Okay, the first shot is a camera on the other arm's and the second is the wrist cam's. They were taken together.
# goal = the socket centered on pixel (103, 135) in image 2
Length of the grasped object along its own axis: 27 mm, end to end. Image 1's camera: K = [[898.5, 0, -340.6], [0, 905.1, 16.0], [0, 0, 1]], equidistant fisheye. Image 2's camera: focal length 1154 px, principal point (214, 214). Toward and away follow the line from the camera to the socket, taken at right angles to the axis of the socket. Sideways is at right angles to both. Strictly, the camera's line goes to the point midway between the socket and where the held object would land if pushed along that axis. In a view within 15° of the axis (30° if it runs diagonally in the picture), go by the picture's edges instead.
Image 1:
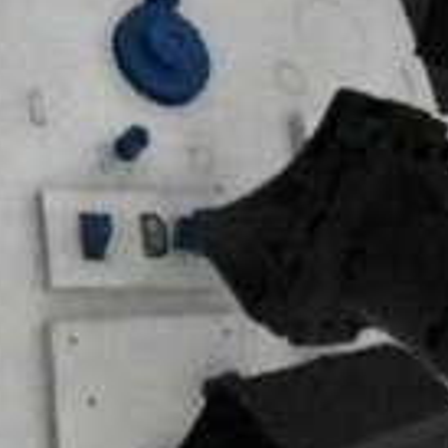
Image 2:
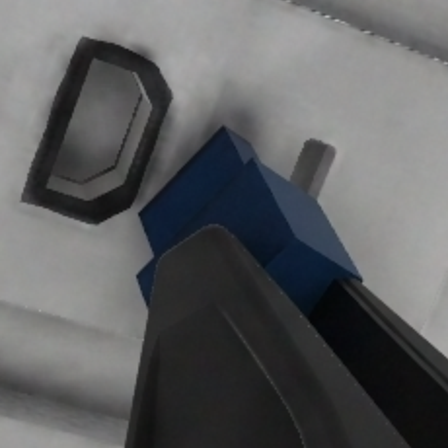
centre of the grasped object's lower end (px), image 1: (180, 234)
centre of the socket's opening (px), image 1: (154, 235)
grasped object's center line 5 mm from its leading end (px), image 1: (187, 234)
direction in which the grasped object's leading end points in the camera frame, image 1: [-0.22, 0.24, 0.95]
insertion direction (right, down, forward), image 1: [-0.03, 0.54, 0.84]
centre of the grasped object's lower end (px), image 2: (201, 183)
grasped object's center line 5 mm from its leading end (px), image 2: (211, 206)
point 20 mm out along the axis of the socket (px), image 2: (126, 175)
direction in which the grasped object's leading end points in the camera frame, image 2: [-0.28, -0.60, 0.75]
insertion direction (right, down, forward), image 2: [-0.21, -0.29, 0.93]
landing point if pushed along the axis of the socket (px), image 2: (195, 175)
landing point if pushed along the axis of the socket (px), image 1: (176, 237)
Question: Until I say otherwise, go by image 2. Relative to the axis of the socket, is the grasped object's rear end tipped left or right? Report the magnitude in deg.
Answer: right, 5°
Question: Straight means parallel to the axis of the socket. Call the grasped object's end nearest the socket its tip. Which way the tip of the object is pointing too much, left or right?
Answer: It points too much to the left.
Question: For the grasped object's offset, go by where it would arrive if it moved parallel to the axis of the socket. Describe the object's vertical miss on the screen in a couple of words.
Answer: Too far down
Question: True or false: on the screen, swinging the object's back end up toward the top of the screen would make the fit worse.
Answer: False
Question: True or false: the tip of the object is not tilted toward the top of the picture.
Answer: False
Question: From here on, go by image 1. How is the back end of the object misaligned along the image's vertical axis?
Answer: Tilted down
